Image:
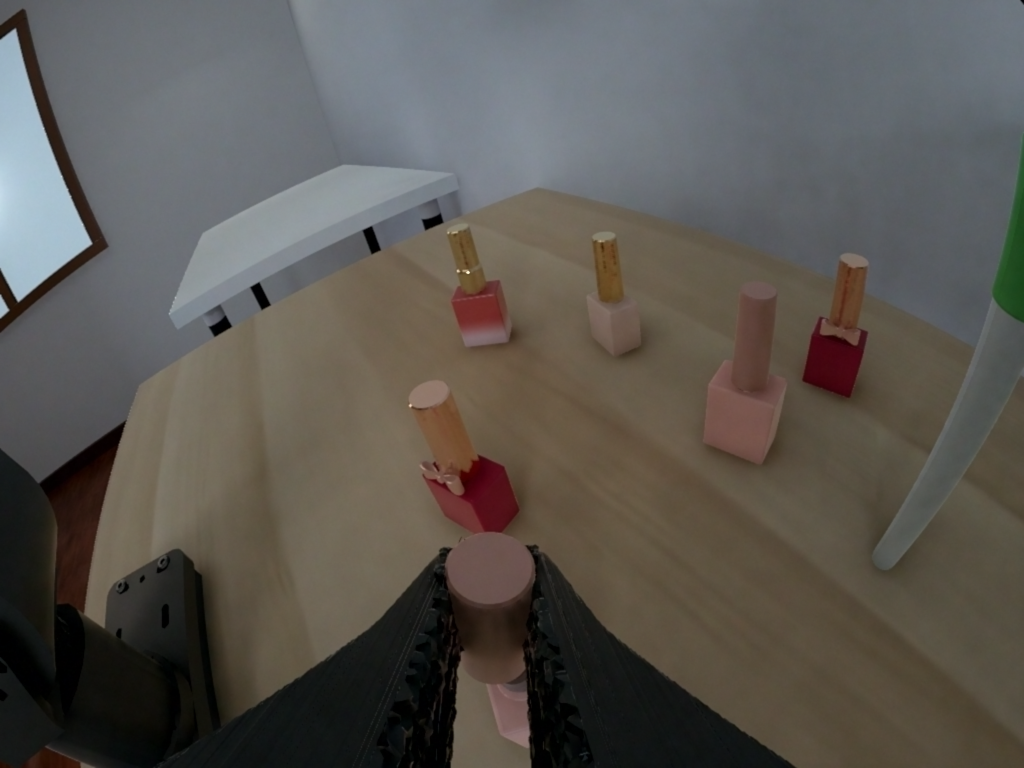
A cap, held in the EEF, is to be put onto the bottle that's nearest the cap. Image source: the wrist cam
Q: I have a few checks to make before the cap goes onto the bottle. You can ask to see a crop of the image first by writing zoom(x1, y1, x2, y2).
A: zoom(390, 570, 550, 730)
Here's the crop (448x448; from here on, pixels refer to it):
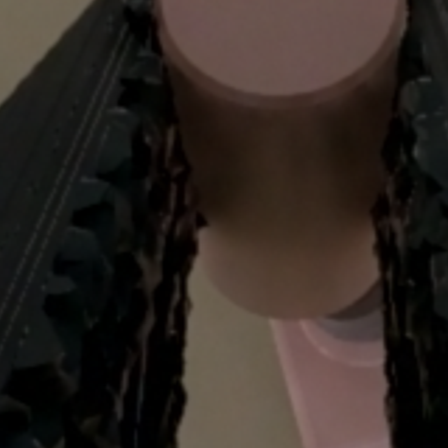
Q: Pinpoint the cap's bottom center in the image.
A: x=292, y=230
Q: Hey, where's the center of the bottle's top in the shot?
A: x=345, y=273
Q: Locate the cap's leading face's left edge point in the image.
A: x=193, y=227
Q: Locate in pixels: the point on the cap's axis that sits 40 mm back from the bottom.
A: x=280, y=22
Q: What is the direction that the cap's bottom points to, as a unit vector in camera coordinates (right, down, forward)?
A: [-0.01, 0.80, 0.61]
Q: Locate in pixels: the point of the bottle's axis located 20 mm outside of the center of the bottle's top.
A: x=294, y=211
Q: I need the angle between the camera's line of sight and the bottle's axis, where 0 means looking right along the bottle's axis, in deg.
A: 20°
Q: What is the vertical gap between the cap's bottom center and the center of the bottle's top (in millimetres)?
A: 13.0 mm
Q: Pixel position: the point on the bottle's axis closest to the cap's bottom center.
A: x=313, y=235
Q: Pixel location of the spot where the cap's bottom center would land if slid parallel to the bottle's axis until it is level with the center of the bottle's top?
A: x=325, y=269
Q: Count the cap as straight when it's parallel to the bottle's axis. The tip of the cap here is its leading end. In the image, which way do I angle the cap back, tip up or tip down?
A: Tip up
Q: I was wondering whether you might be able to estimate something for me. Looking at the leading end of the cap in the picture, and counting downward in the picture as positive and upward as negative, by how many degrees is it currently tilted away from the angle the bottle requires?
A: +2°
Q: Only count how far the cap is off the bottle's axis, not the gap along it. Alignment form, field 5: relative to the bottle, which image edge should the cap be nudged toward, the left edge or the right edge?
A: Right edge
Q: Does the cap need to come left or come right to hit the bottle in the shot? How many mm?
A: Right, 1.9 mm
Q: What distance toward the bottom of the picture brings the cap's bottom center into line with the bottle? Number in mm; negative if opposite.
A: 0.5
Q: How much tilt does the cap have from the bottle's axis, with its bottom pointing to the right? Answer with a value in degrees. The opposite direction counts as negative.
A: -13
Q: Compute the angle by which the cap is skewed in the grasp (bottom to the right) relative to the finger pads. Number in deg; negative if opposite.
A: 1
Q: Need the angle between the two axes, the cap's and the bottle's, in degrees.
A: 13°
